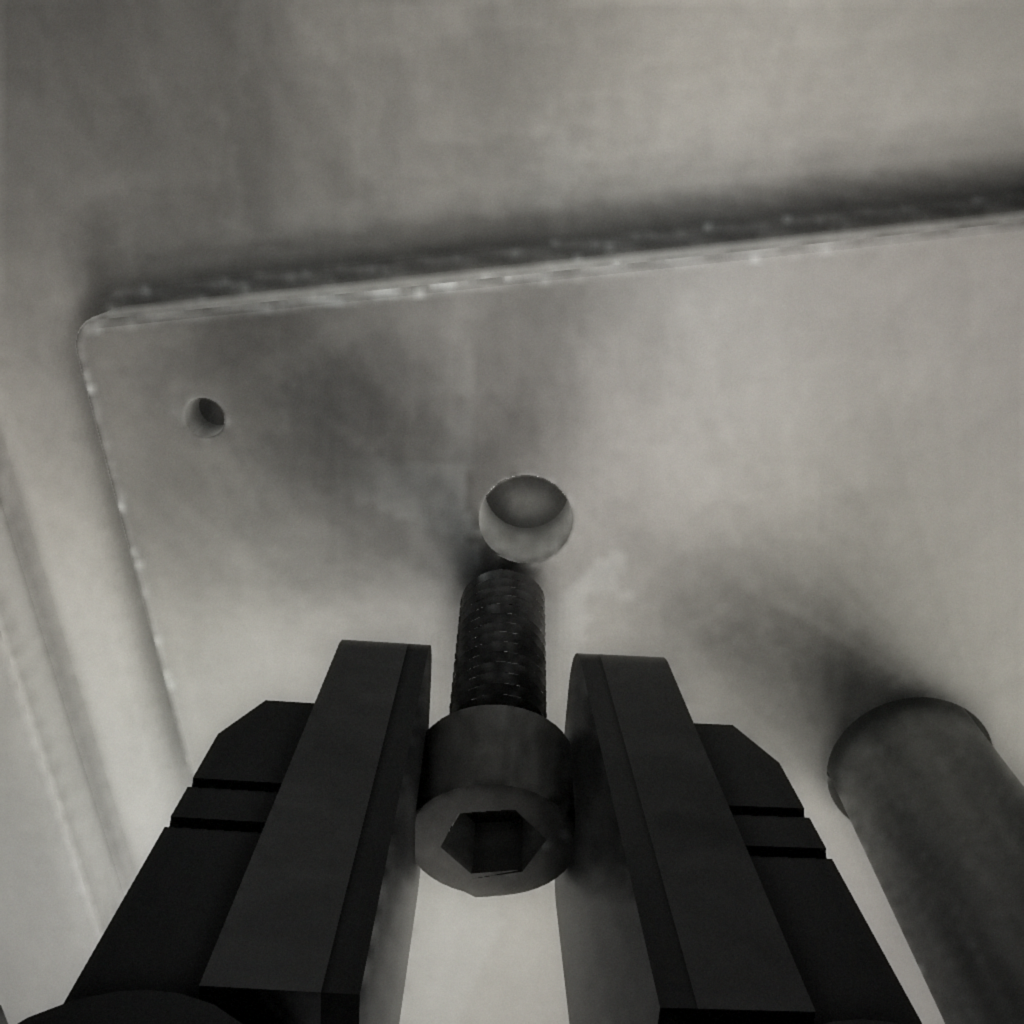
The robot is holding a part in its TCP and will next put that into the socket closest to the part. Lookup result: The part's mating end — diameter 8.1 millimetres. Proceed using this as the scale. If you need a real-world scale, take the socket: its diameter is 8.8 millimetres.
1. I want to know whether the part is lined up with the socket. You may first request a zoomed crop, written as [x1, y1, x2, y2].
[260, 350, 830, 920]
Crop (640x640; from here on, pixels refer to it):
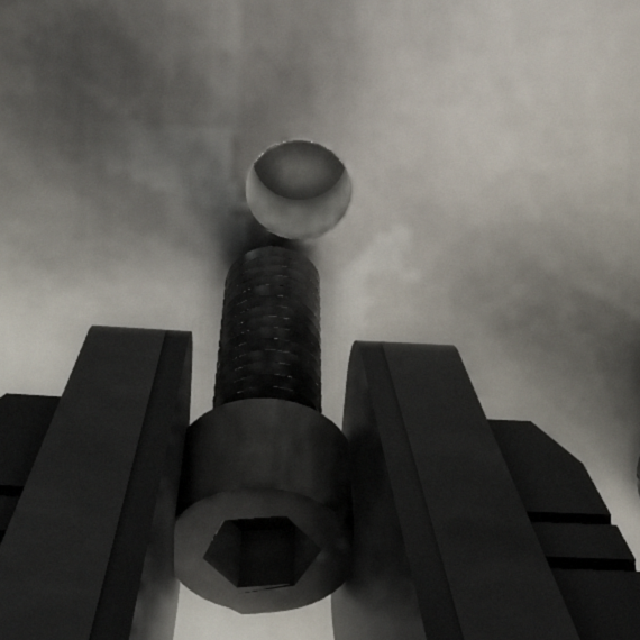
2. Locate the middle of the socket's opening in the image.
[298, 190]
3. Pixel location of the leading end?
[272, 282]
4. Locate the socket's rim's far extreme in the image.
[295, 238]
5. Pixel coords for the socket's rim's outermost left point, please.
[246, 188]
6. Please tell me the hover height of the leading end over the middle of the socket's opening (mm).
2.2
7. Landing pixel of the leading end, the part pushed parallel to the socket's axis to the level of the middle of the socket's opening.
[273, 271]
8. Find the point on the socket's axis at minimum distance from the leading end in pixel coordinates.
[298, 200]
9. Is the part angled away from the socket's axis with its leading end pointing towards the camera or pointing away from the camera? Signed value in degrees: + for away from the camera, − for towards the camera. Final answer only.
-12
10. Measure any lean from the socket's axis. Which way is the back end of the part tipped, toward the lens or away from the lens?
Away from the lens
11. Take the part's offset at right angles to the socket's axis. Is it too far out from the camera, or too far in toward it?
Too far out from the camera, 7.8 mm.
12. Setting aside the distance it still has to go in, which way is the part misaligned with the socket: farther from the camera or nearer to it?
Farther
